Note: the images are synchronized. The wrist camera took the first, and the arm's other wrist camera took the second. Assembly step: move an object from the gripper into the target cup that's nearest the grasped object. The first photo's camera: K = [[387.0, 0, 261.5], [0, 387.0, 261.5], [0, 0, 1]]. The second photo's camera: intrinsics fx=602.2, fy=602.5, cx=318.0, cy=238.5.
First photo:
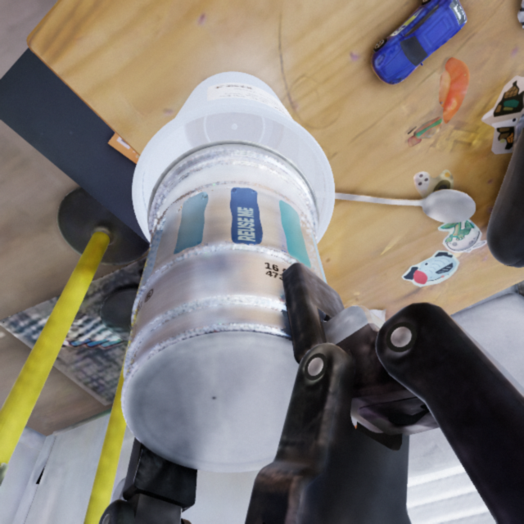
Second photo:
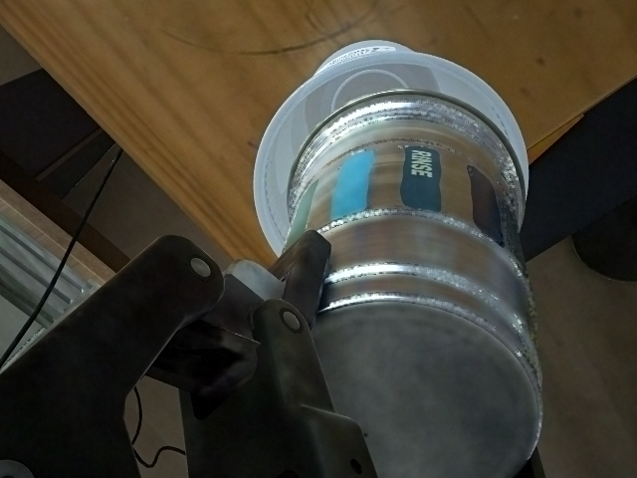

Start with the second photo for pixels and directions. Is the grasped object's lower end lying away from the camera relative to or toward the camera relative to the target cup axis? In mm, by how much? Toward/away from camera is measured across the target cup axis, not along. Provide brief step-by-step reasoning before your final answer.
The second photo: leading end at [402, 205], target cup at [389, 193]
The first photo: leading end at [234, 225], target cup at [235, 207]
Let g be the gap along the axis, d the offset away from the second photo's camera, and s the offset to the right in the second photo
s ≈ 4.1 mm
In the second photo it looks 5.9 mm out along the axis: 0.38 g + 0.92 d - 0.02 s = 5.9
In the first photo it looks 9.7 mm out along the axis: 0.5 g + 0.22 d + 0.84 s = 9.7
Solving: g = 11.8 mm, d = 1.6 mm
Final answer: away, 1.6 mm
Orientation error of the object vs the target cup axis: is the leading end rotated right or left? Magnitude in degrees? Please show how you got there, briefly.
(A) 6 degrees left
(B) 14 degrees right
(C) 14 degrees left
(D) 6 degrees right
Leading end at [402, 205]
50 mm back along its center line: [400, 264]
If it were straight, that would be at [417, 264]
The difference has a component of 16.5 px left
At about 3.02 px/mm, that's 16.5 / 3.02 = 5.5 mm
Its rear end leans asin(5.5 / 50) = 6° that way, so its leading end points right
Final answer: D
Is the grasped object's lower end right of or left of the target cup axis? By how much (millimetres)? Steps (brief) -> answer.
Leading end at [402, 205], target cup at [389, 193]
Gap along the axis ≈ 11.8 mm
Pushed straight in, it lands at [399, 194]
Its miss has a component of 9.8 px right
Scale that way ≈ 2.38 px/mm
Offset = 9.8 / 2.38 = 4.1 mm
Final answer: right, 4.1 mm
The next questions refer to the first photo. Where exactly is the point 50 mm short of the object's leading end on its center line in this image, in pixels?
[234, 274]
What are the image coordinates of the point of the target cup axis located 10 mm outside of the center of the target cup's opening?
[235, 216]
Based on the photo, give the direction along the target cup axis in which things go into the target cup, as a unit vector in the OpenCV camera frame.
[-0.06, -0.62, 0.78]
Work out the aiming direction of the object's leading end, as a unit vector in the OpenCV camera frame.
[-0.06, -0.53, 0.85]
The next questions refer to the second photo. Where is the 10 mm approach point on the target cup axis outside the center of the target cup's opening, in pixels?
[391, 202]
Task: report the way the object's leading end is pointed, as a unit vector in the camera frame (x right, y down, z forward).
[0.14, -0.45, 0.88]
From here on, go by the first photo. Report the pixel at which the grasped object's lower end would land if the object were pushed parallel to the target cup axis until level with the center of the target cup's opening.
[234, 214]
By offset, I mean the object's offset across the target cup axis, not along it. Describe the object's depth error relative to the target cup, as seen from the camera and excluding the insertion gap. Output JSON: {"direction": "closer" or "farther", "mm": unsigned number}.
{"direction": "farther", "mm": 4.4}
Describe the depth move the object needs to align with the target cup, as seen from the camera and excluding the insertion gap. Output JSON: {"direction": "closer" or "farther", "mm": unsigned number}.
{"direction": "closer", "mm": 4.4}
